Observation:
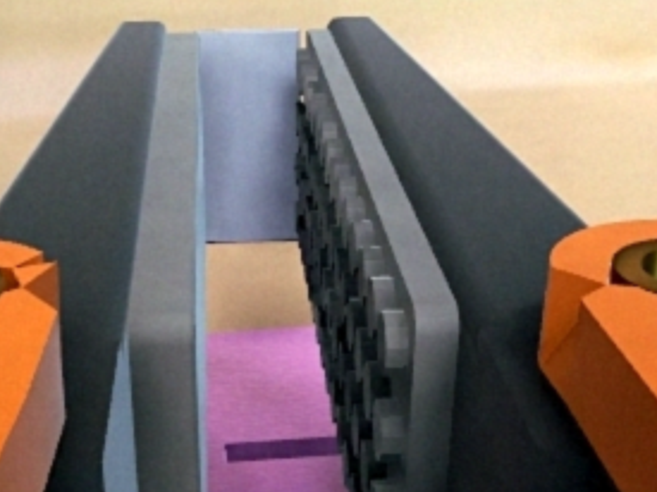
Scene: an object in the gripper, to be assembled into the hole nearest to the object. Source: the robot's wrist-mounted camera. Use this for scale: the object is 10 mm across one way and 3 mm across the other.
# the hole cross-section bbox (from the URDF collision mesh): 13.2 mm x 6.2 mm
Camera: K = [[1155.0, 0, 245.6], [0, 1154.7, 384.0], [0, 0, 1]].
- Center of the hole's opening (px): (290, 448)
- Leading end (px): (250, 240)
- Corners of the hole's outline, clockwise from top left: (225, 443), (354, 434), (360, 453), (223, 462)
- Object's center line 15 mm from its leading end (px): (247, 84)
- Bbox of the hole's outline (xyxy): [223, 434, 360, 462]
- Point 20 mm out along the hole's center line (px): (277, 247)
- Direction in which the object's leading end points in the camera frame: [0.02, 0.97, 0.24]
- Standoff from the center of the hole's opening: 20 mm
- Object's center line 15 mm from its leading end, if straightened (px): (238, 84)
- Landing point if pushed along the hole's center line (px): (264, 435)
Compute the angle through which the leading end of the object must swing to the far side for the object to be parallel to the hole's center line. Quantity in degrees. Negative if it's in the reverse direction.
0
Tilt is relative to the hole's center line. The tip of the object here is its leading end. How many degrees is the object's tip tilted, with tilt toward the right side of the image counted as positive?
-3°
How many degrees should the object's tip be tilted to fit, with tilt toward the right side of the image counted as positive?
3°
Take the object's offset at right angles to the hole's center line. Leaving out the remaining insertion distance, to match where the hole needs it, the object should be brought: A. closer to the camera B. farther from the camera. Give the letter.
A
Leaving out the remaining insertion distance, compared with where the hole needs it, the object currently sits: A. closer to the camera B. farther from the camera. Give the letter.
B
